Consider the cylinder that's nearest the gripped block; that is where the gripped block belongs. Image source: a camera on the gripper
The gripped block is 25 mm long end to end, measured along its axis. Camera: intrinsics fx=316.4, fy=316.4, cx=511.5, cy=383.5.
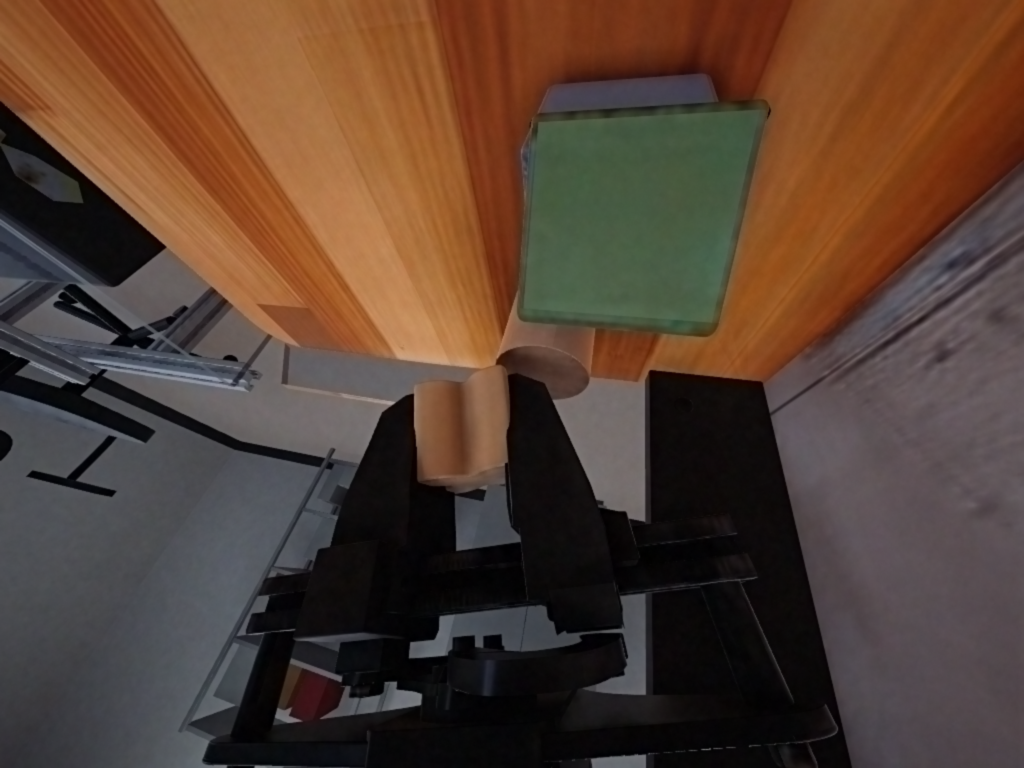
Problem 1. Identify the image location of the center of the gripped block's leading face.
(472, 392)

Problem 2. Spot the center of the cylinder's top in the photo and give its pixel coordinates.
(541, 376)

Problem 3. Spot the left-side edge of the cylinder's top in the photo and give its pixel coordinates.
(494, 363)

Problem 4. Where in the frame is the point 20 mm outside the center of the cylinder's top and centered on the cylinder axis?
(528, 436)

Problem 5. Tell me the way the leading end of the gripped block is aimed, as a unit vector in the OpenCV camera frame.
[-0.12, -0.88, 0.45]

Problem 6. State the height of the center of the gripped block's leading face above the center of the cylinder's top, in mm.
11 mm

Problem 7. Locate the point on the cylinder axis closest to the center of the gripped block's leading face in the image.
(534, 406)

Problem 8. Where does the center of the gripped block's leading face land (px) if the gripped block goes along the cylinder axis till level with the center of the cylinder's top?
(482, 362)

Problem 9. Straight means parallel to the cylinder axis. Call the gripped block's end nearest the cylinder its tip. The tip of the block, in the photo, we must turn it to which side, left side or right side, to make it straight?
right

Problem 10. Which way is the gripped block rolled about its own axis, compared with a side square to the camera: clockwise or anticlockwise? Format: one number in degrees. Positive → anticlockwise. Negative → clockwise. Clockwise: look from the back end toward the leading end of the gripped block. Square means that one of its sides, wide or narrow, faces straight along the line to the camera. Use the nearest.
+18

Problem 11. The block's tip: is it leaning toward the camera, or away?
toward

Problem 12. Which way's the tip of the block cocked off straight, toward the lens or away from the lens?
Toward
